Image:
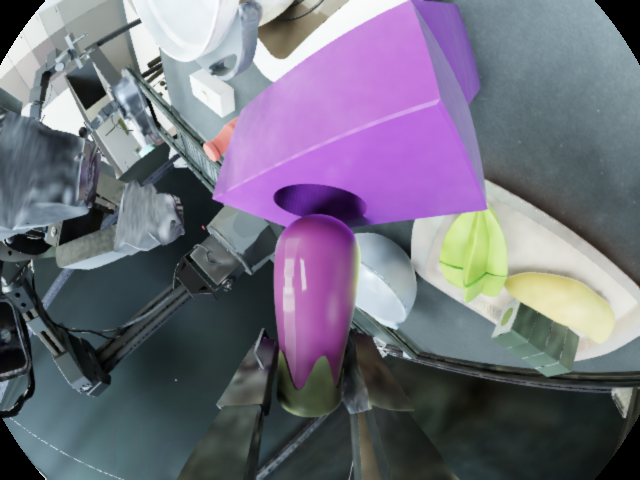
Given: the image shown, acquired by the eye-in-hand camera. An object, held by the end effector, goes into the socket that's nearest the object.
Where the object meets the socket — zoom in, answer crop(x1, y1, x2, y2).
crop(120, 100, 500, 480)
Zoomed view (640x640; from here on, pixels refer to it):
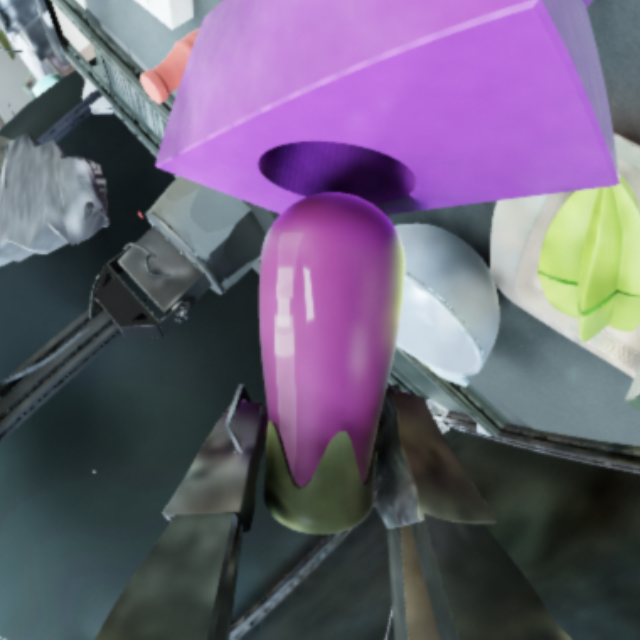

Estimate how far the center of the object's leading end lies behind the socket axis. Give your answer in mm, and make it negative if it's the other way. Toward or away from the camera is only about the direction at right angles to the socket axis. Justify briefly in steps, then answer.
Leading end at [336, 196], socket at [336, 177]
Gap along the axis ≈ 2.8 mm
Pushed straight in, it lands at [338, 184]
Its miss has a component of 7.0 px away from the viewer
Scale that way ≈ 1.61 px/mm
Offset = 7.0 / 1.61 = 4.3 mm
Final answer: 4.3

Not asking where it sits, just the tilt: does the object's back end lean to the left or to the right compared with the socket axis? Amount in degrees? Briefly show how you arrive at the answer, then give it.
Leading end at [336, 196]
50 mm back along its center line: [323, 423]
If it were straight, that would be at [307, 422]
The difference has a component of 16.3 px to the right
At about 4.75 px/mm, that's 16.3 / 4.75 = 3.4 mm
Its back end leans asin(3.4 / 50) = 4° that way, so its leading end points to the left
Final answer: 4° right
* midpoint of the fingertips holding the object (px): [322, 400]
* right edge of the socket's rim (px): [414, 188]
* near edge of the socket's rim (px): [341, 142]
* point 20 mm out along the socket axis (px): [324, 268]
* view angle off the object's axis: 71°
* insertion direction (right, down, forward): [0.12, -0.96, 0.24]
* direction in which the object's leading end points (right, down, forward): [0.06, -0.97, 0.24]
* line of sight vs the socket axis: 69°
